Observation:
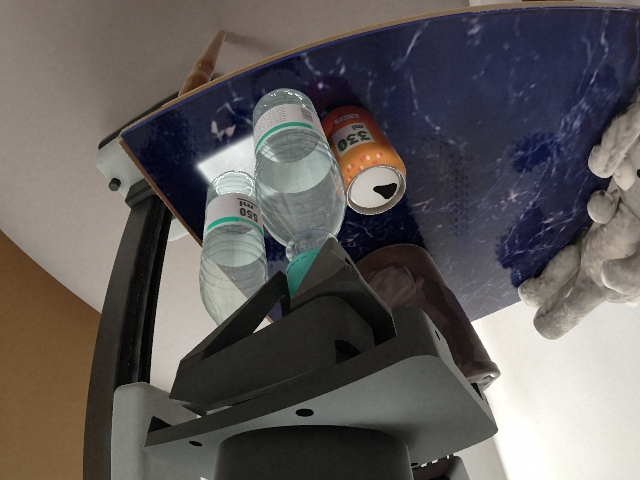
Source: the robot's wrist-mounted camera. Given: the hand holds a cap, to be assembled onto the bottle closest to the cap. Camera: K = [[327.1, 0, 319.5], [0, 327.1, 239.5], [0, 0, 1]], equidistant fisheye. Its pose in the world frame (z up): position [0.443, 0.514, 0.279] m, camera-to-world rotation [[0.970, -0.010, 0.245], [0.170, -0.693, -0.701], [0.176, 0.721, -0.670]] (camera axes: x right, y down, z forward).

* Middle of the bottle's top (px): (312, 250)
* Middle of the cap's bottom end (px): (315, 268)
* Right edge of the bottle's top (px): (338, 244)
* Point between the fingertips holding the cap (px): (311, 263)
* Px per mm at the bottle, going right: 1.7
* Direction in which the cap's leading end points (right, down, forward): [-0.18, -0.71, 0.68]
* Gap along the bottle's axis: 24.2 mm
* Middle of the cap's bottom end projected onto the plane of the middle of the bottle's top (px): (308, 235)

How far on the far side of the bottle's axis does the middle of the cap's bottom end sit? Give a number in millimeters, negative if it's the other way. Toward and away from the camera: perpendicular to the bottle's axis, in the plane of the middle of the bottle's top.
-13.2

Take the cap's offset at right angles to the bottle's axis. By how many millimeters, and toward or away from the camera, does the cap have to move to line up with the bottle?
13.2 mm away from the camera.

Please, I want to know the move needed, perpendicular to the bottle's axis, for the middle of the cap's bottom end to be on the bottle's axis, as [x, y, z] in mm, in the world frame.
[4.2, -12.5, 0.0]

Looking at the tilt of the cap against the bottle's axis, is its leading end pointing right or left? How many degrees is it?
0°

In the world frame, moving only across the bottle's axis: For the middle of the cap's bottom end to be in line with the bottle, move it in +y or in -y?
-y

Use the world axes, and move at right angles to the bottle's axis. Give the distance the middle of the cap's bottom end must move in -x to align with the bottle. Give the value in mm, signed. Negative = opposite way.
-4.2

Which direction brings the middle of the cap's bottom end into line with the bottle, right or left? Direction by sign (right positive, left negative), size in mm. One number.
0.4
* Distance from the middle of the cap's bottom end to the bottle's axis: 13.2 mm
